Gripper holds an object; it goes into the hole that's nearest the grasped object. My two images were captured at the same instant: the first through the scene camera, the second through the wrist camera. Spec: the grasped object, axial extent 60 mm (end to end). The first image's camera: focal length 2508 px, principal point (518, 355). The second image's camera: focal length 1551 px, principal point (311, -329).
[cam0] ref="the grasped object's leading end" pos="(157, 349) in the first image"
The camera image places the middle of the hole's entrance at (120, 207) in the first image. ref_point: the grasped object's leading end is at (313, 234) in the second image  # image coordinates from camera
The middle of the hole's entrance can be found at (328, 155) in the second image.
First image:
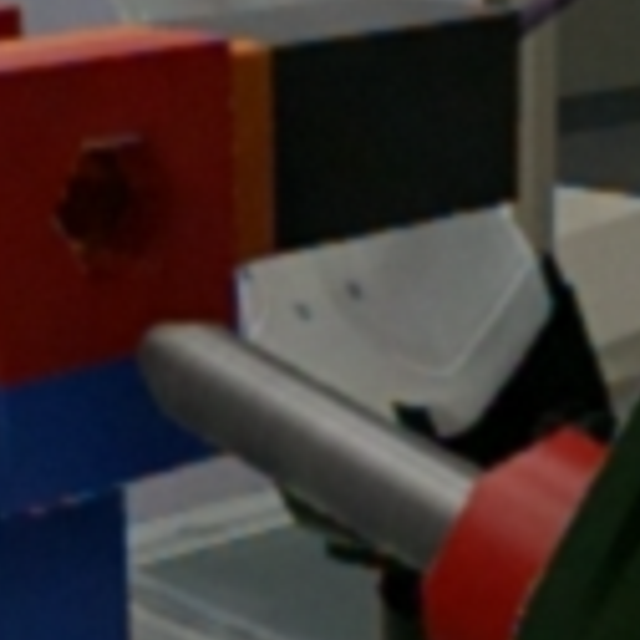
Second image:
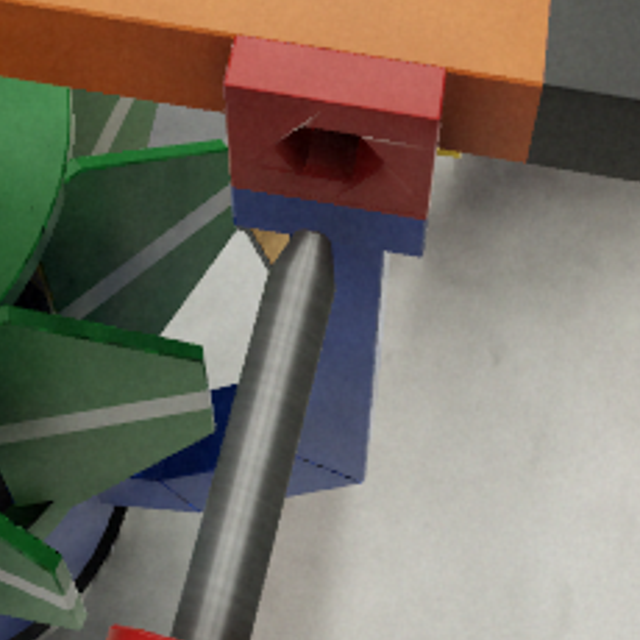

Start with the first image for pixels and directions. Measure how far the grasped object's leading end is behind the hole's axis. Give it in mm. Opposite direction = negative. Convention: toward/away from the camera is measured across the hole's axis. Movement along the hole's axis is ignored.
2.3
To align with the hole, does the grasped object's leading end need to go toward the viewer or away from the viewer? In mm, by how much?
2.3 mm toward
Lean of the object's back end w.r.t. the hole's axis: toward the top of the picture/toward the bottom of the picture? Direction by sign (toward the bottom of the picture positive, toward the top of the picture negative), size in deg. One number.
9.4
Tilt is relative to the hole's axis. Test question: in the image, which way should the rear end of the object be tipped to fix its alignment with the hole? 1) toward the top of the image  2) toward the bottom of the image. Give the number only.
1
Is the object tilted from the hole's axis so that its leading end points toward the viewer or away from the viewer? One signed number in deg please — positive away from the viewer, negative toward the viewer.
1.2
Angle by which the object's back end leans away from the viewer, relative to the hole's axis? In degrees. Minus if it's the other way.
-1.2
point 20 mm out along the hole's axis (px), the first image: (359, 263)
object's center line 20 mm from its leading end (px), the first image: (377, 477)
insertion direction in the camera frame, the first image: [-0.74, -0.19, 0.65]
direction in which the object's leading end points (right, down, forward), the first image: [-0.67, -0.34, 0.66]
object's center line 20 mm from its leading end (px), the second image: (250, 482)
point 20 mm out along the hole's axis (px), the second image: (283, 395)
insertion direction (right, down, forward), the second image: [0.18, -0.70, 0.69]
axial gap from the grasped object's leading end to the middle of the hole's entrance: 3.7 mm
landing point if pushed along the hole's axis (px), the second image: (321, 195)
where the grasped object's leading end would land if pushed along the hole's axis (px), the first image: (117, 337)
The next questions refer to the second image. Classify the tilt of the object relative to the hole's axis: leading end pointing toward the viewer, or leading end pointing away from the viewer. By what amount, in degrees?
8.7 deg toward
